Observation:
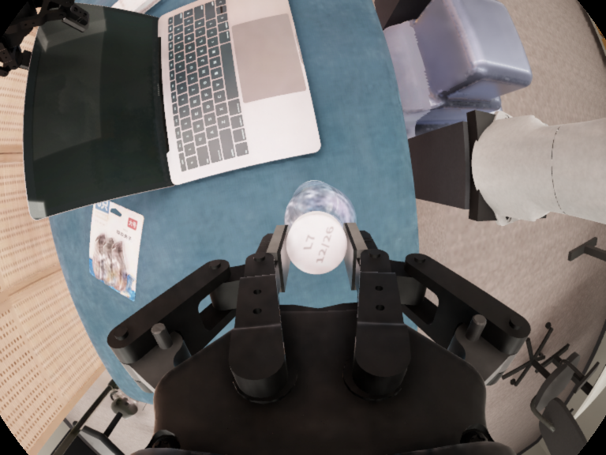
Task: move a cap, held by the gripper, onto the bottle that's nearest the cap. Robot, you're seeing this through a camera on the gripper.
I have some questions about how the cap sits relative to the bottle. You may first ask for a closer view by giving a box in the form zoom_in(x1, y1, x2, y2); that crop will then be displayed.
zoom_in(270, 190, 380, 300)
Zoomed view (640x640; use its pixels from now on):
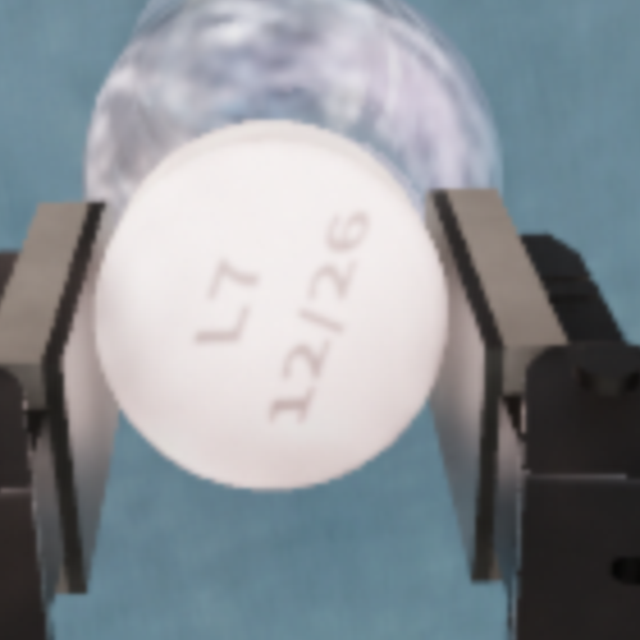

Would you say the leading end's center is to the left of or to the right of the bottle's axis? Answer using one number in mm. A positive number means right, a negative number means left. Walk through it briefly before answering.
Leading end at (270, 282), bottle at (314, 250)
Gap along the axis ≈ 15.0 mm
Pushed straight on, it lands at (262, 249)
Its miss has a component of 51.2 px left
Scale that way ≈ 9.05 px/mm
Offset = 51.2 / 9.05 = 5.7 mm
So: -5.7
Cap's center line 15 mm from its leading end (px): (272, 312)
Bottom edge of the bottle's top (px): (311, 365)
